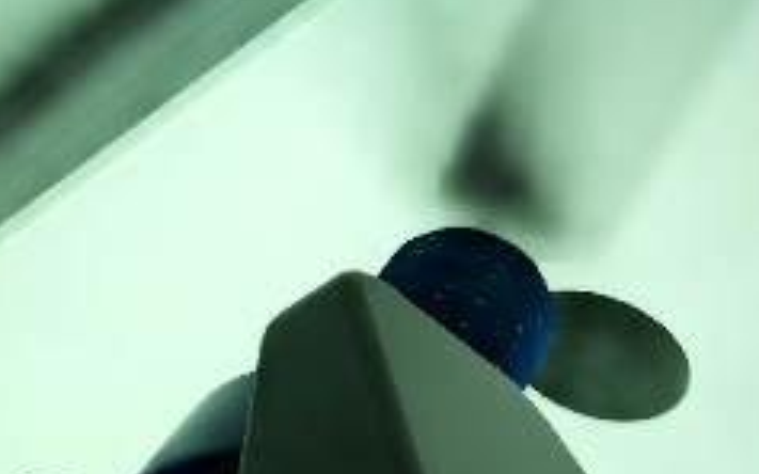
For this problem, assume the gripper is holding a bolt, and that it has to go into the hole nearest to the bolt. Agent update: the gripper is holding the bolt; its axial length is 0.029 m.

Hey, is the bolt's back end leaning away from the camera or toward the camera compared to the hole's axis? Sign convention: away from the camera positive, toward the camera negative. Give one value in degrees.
-25
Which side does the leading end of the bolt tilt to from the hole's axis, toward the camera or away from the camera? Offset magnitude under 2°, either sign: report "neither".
Away
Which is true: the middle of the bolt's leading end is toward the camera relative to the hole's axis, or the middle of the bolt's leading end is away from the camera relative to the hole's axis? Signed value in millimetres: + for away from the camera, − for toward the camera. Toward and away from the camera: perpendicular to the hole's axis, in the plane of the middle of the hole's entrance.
-4.8
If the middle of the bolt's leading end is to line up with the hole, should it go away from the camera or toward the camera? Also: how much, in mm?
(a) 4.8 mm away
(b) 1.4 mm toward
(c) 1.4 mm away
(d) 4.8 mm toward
a
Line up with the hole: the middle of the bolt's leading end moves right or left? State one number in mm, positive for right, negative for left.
6.3
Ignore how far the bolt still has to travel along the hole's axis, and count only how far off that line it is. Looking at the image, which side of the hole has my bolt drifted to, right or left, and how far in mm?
Left, 6.3 mm
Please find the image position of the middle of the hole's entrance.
(594,358)
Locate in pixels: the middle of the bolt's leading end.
(466,307)
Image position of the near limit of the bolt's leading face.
(498,230)
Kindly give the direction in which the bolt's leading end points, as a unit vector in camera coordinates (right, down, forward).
[0.30, -0.36, 0.88]
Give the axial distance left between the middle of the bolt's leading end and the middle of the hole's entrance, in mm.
3.7
